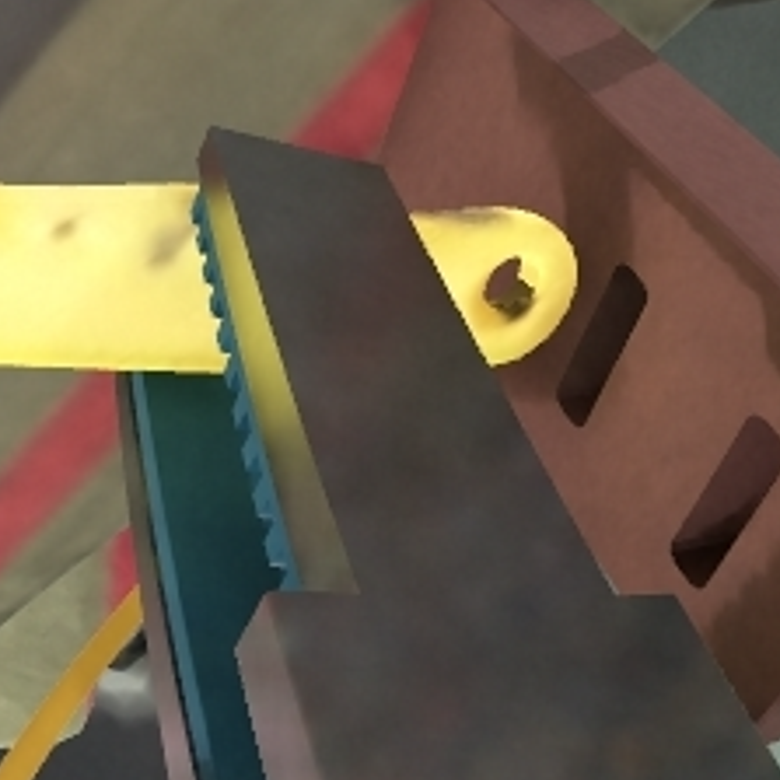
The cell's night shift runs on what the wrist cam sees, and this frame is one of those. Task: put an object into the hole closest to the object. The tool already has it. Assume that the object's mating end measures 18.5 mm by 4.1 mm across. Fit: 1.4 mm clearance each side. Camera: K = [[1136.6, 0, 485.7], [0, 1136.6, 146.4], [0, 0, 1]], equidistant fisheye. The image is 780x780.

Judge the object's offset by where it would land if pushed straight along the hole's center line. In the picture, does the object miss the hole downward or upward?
It misses upward in the picture.

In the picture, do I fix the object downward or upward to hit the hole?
Fix it downward in the picture.

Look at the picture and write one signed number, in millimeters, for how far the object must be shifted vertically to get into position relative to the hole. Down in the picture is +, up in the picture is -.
+6.6 mm

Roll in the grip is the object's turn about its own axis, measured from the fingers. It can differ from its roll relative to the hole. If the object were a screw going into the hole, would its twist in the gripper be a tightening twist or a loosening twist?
It would be a loosening twist of 13 degrees.

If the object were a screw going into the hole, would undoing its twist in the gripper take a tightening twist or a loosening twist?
It would take a tightening twist of 13 degrees.

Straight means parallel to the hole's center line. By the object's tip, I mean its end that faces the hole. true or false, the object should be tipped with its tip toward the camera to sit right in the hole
true

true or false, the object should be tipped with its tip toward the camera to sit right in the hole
true

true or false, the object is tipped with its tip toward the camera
false

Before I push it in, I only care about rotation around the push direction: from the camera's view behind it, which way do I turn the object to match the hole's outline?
Clockwise

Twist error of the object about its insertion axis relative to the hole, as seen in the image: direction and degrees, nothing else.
counterclockwise 9°
